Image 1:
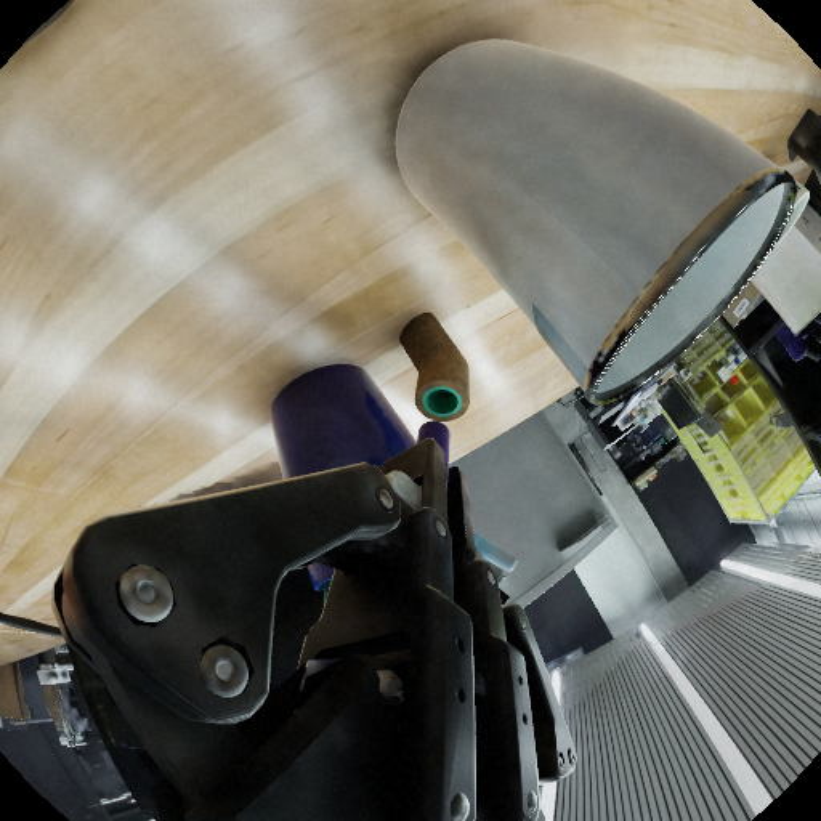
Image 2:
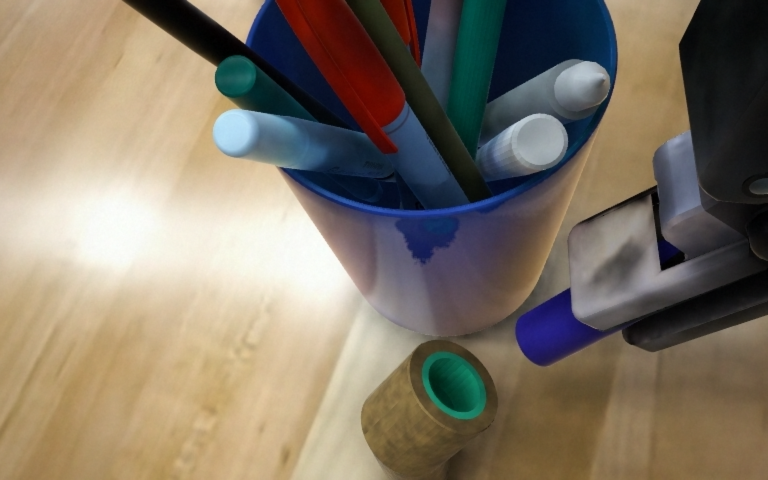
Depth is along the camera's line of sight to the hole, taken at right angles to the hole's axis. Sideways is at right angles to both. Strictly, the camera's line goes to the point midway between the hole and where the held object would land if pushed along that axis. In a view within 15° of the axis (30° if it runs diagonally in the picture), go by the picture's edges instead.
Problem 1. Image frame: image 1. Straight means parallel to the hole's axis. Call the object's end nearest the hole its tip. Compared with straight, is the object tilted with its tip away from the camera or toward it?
It's tilted with its tip away from the camera.
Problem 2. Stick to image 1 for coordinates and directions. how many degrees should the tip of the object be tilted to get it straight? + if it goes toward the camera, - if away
+9.7°
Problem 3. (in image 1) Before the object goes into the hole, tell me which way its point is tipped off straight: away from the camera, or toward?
Away
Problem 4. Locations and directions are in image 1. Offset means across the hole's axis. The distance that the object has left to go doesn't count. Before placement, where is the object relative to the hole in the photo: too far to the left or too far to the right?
It's too far to the left.
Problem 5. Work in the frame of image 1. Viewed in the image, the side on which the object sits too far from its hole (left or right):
Left
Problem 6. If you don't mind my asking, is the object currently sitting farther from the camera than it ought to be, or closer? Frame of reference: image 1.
closer
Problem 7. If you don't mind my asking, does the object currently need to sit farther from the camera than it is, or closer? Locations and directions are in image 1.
farther
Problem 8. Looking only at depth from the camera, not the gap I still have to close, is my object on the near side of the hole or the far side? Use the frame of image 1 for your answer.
It's on the near side.
